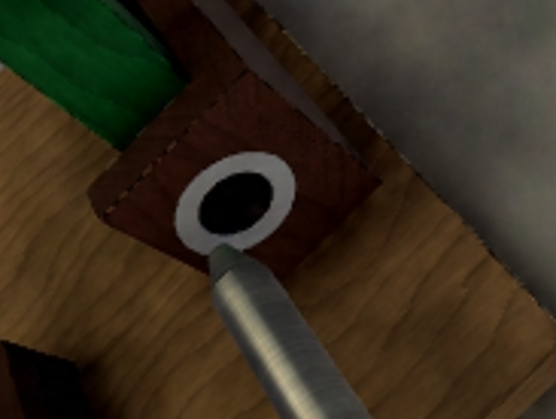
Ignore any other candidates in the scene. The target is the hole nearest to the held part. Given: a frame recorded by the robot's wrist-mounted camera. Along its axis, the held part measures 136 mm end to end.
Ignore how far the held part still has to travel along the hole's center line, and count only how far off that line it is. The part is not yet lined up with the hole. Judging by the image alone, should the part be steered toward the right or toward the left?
Toward the right
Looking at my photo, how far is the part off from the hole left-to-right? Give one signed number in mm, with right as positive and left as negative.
-6 mm
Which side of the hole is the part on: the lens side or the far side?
the lens side
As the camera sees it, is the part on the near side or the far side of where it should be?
the near side
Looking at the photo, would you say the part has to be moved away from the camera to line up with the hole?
Yes
